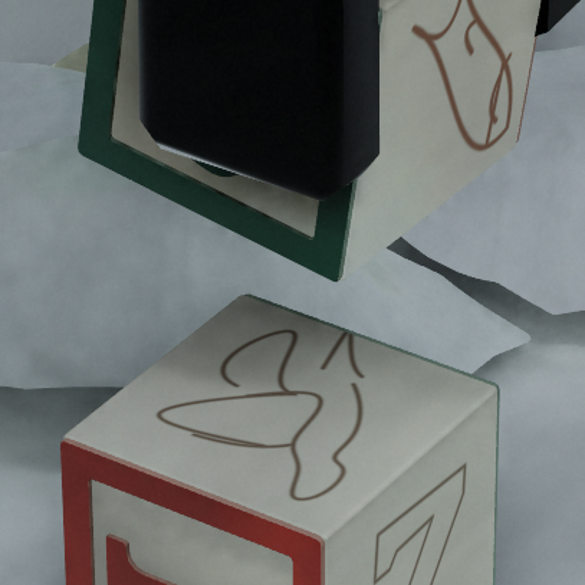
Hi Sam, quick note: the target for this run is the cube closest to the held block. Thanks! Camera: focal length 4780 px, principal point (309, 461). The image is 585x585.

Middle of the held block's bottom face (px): (299, 150)
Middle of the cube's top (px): (281, 409)
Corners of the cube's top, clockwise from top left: (55, 437), (243, 288), (504, 383), (322, 541)
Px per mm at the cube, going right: 10.7
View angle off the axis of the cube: 56 degrees
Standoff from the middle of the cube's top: 21.6 mm
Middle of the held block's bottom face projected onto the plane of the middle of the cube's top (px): (300, 344)
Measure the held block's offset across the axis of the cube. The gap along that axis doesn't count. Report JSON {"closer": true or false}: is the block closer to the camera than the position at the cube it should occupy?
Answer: {"closer": false}
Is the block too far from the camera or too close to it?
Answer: Too far from the camera, by 11.2 mm.
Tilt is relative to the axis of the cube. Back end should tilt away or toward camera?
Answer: away
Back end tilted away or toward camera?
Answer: toward
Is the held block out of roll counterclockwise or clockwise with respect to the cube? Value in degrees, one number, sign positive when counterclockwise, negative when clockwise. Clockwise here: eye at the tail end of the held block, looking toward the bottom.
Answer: 0
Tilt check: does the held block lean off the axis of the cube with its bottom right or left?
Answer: Left
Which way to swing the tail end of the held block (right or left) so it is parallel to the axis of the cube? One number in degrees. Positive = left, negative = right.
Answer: 7
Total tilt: 8 degrees
